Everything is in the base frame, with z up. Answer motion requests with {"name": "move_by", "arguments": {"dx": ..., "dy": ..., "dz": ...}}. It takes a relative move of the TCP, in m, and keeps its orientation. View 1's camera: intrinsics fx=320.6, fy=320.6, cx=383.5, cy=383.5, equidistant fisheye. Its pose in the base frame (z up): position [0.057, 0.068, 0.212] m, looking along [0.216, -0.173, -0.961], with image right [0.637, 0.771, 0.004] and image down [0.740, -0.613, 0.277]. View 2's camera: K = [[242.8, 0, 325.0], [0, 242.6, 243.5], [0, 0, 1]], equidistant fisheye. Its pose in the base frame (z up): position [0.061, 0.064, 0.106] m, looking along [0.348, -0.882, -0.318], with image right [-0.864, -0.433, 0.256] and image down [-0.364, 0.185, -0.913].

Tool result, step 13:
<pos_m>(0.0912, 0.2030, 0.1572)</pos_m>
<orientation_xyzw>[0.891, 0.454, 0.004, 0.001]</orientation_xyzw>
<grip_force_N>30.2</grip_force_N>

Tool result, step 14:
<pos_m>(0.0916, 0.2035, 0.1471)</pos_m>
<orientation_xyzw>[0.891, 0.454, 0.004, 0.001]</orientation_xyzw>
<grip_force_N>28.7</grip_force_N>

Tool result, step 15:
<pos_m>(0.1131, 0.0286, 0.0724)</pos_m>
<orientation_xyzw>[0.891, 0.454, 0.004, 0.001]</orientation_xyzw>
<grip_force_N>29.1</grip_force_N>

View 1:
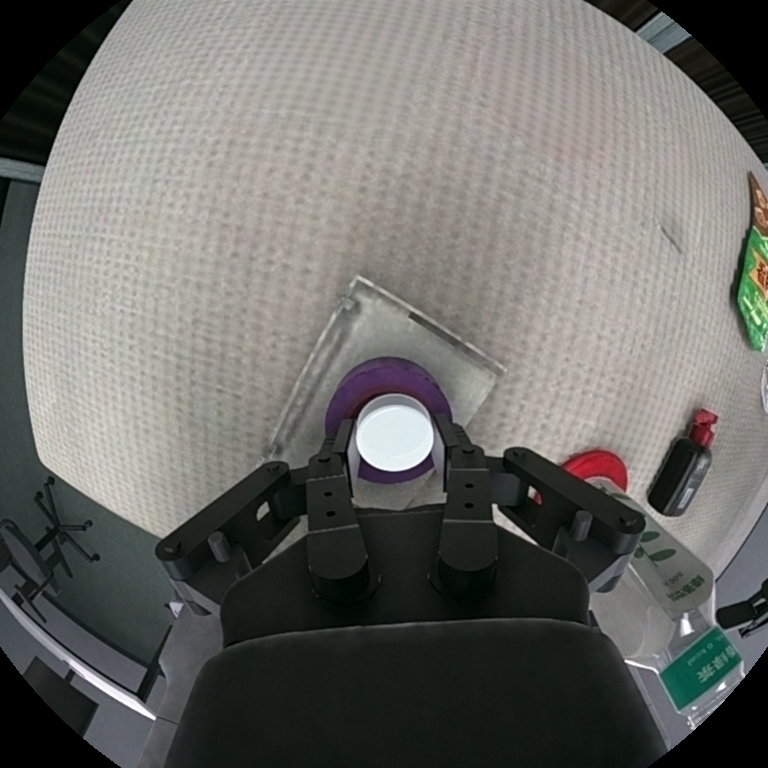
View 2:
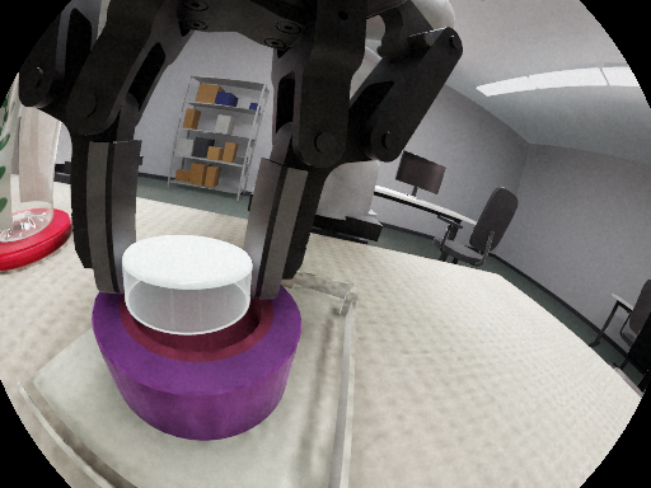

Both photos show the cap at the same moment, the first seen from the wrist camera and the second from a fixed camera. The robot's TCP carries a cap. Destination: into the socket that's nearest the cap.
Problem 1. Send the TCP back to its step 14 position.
{"name": "move_by", "arguments": {"dx": -0.0215, "dy": 0.1749, "dz": 0.0747}}
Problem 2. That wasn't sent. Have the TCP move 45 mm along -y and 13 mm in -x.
{"name": "move_by", "arguments": {"dx": -0.0130, "dy": -0.0450, "dz": 0.0000}}
